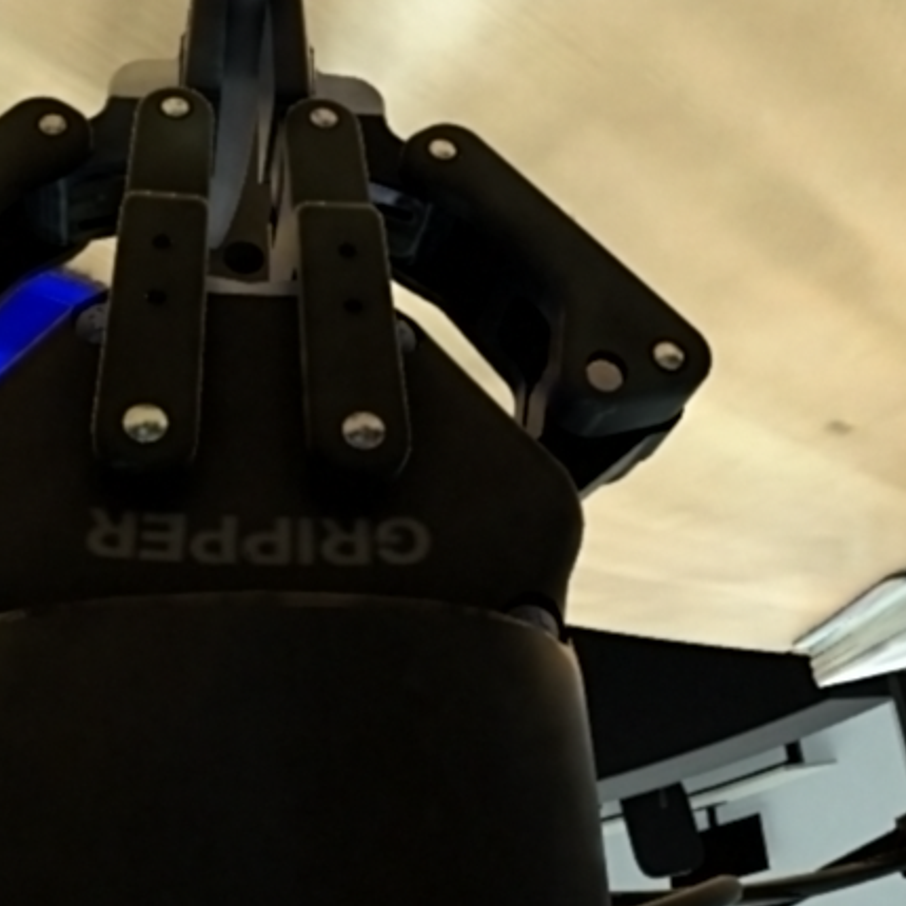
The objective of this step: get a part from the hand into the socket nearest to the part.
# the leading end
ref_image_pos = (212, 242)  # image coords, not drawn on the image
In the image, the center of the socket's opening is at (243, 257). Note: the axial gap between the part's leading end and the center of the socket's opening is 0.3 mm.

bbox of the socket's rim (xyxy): [222, 241, 264, 273]
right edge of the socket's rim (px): (264, 260)
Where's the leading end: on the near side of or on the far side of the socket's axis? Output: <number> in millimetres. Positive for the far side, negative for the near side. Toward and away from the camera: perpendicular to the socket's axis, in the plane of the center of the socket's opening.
2.9
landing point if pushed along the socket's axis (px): (212, 243)
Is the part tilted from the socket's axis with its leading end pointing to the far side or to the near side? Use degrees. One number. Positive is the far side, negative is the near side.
0
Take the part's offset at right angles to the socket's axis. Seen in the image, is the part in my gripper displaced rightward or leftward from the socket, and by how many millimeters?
Leftward, 7.9 mm
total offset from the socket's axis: 8.4 mm
